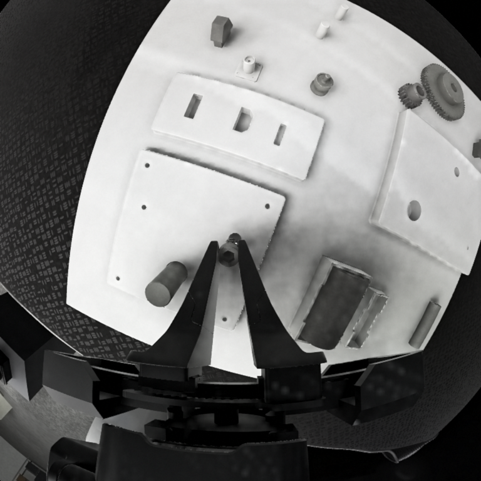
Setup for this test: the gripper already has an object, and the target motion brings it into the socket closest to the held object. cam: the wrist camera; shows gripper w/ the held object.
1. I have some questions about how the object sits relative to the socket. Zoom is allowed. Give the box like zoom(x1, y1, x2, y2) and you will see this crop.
zoom(190, 200, 290, 300)
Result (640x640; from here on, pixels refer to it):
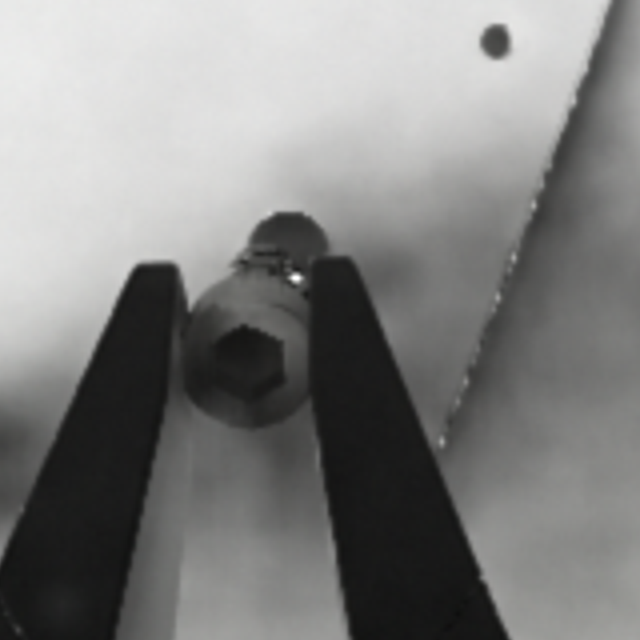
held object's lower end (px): [264, 279]
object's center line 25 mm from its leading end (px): [249, 352]
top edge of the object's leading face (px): [263, 242]
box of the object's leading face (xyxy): [226, 242, 302, 315]
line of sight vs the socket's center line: 10°
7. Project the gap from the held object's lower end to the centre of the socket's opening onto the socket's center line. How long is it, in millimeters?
Unclear when looking along the axis: about 0 to 6 mm. A side view would settle it.
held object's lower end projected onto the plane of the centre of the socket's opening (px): [264, 278]
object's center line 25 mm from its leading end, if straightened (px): [253, 331]
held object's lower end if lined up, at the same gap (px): [288, 253]
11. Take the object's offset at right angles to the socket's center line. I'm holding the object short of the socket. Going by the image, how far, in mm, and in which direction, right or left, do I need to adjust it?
2.6 mm, right
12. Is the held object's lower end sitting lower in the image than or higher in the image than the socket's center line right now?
lower
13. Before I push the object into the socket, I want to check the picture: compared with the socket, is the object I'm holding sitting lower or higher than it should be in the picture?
lower
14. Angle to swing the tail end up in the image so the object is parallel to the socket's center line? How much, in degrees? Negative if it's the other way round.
5
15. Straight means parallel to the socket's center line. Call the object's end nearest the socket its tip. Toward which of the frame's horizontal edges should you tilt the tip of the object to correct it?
Toward the bottom edge
